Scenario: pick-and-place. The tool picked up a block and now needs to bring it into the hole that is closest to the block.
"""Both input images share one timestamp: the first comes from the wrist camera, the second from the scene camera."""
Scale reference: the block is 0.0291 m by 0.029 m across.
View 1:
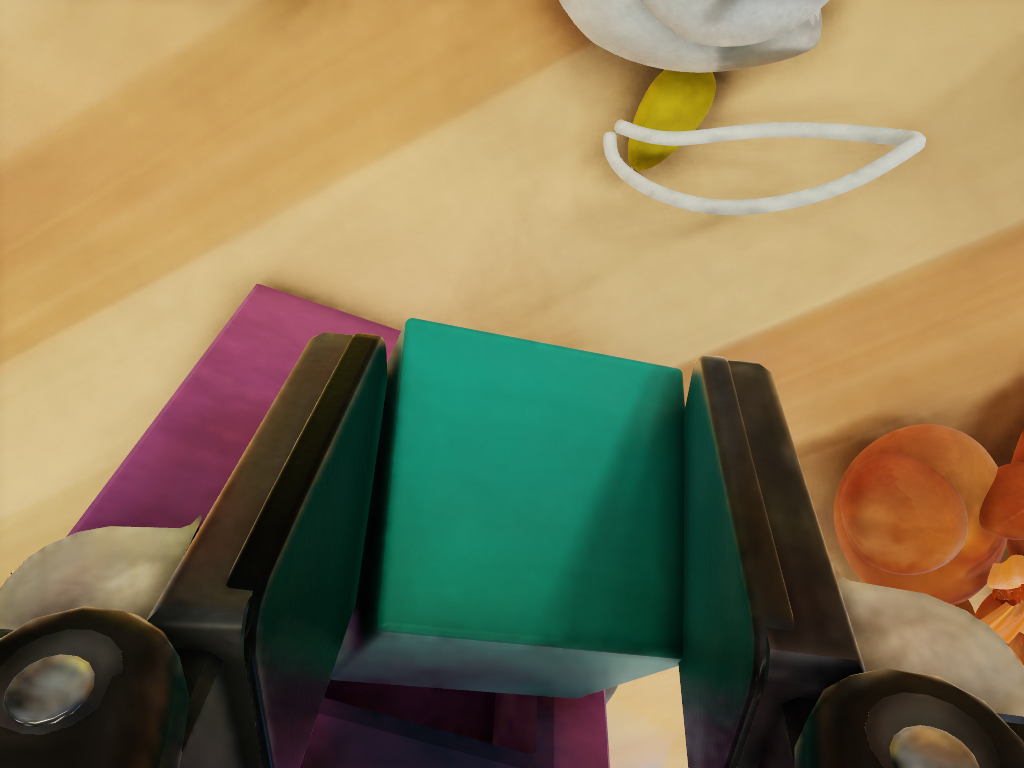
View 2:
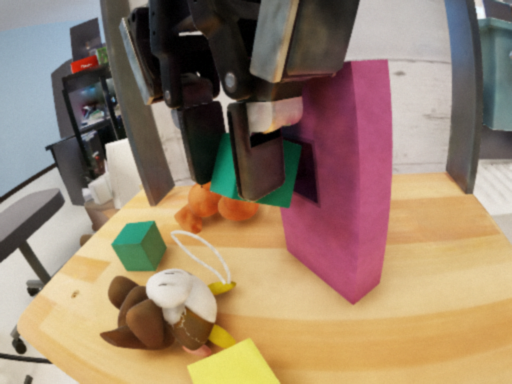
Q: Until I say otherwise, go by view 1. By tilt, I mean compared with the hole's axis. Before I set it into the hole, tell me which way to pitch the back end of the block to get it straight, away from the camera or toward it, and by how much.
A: Away from the camera by 31°

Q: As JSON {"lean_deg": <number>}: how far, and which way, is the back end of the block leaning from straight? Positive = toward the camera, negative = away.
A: {"lean_deg": 31}

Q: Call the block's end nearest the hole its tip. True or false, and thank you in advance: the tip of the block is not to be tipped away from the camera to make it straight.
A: True

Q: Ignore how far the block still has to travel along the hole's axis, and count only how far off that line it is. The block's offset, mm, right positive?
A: 2.1 mm

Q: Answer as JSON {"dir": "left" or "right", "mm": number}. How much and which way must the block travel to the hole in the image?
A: {"dir": "left", "mm": 2.1}

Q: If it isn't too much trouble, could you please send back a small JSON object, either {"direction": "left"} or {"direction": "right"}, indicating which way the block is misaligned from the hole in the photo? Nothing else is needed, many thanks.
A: {"direction": "right"}

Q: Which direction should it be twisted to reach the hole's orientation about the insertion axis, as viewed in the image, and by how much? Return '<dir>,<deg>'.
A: clockwise,12

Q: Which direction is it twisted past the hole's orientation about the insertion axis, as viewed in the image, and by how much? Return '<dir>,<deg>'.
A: counterclockwise,12

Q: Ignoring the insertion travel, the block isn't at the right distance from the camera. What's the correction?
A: Bring it closer to the camera.

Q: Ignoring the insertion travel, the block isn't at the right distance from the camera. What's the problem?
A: It's too far from the camera.

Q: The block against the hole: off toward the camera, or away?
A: away
